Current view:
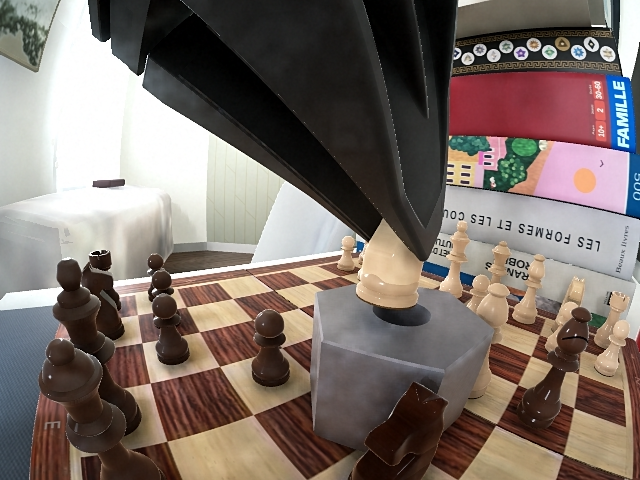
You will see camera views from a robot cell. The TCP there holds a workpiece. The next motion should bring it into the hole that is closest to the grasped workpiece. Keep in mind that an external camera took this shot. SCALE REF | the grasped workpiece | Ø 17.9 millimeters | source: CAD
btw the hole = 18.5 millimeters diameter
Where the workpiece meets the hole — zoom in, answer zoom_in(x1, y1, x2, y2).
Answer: zoom_in(260, 200, 440, 380)
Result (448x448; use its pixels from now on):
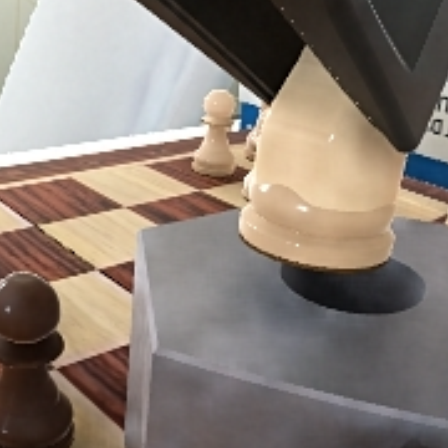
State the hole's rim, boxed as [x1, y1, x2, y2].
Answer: [280, 247, 426, 314]
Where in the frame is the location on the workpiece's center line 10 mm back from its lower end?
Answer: [329, 159]
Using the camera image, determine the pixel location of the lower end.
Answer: [314, 243]
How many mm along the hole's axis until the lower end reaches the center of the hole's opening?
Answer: 5.9 mm
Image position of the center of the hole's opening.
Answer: [353, 278]
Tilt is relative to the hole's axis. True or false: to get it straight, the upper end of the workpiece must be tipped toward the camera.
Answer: True
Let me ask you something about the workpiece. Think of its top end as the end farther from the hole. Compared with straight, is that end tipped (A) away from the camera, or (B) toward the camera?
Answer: A
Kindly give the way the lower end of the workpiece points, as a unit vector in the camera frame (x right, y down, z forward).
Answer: [-0.12, 0.98, 0.15]
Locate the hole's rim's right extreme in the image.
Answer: [426, 288]
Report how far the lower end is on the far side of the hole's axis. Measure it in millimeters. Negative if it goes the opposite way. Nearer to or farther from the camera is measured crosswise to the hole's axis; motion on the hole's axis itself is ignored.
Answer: -4.9
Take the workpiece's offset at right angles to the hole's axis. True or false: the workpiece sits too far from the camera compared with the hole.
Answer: False
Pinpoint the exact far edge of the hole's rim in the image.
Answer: [356, 249]
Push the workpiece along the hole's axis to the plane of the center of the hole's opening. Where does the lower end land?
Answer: [307, 288]
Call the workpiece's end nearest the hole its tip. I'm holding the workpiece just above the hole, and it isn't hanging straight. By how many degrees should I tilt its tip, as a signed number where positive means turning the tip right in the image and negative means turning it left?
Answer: 2°
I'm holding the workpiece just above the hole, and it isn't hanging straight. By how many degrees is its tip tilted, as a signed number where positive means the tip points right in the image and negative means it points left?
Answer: -2°
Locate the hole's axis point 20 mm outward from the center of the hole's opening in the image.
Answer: [379, 121]
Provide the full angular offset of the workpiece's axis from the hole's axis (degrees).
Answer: 5°
